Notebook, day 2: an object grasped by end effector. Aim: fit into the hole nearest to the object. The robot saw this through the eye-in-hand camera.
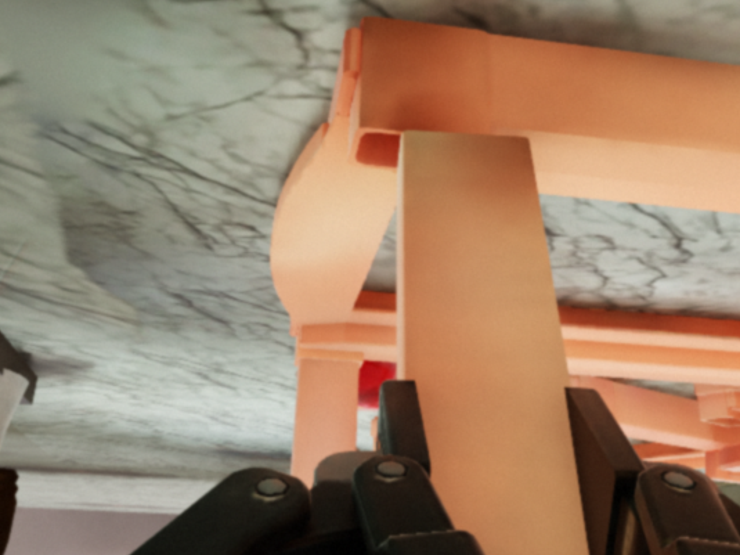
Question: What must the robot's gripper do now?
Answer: Tilt the object's rear end 19 deg further from the camera, pivoting on its leading end. Roll it 6 deg clockwise, as seen from its rear end. Move the object 13.0 mm to the left and 11.2 mm further from the camera. Then push it straight in.
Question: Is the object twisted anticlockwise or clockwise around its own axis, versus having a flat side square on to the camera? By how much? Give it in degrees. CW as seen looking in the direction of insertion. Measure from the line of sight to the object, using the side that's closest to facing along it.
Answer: 11 deg clockwise
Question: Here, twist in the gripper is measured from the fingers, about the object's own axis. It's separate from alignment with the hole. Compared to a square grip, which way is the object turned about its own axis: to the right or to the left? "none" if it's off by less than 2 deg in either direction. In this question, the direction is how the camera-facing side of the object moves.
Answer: none
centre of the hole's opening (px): [417, 153]
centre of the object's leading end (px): [461, 160]
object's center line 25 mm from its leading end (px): [466, 223]
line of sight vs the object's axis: 42 deg
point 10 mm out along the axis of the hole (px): [416, 183]
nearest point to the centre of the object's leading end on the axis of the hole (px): [417, 178]
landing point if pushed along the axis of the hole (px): [461, 134]
